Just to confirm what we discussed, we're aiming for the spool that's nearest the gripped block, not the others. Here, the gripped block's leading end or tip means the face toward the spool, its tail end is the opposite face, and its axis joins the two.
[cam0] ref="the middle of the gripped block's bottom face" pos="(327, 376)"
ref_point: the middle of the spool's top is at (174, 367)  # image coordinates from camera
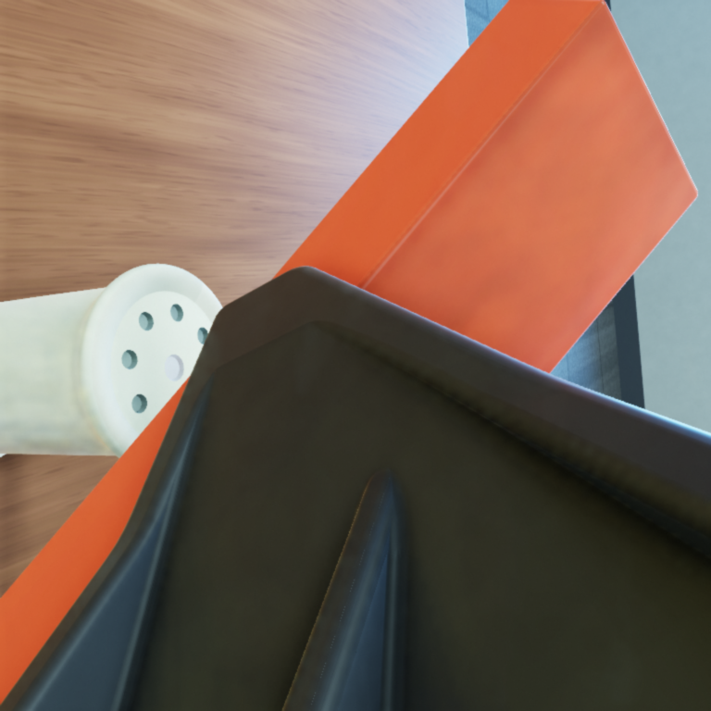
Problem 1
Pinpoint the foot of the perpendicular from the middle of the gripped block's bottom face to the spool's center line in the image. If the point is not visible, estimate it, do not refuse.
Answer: (347, 356)

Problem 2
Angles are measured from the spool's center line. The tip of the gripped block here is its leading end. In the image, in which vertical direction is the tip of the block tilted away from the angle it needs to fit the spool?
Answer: Up

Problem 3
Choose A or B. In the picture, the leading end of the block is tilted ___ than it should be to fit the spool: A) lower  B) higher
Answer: B

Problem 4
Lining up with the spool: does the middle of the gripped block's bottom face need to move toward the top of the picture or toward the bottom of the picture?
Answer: up

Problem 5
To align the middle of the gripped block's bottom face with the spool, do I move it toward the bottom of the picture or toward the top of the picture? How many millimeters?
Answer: up, 2.2 mm

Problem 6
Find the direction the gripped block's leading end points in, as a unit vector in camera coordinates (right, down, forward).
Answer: [-0.48, -0.38, 0.79]

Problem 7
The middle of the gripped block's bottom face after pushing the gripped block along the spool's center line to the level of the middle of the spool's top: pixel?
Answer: (149, 385)

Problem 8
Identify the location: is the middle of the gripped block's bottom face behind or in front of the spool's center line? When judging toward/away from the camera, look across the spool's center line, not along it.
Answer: in front

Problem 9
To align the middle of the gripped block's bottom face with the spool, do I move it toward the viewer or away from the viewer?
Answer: away

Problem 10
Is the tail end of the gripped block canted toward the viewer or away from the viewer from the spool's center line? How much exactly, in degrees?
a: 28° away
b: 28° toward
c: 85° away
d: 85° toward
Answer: b

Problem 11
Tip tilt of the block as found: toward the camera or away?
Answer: As found, the tip is tilted 28° away from the camera.

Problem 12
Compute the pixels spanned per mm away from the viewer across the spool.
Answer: 5.2

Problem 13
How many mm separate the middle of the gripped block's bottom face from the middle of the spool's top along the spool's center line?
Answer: 28.7 mm
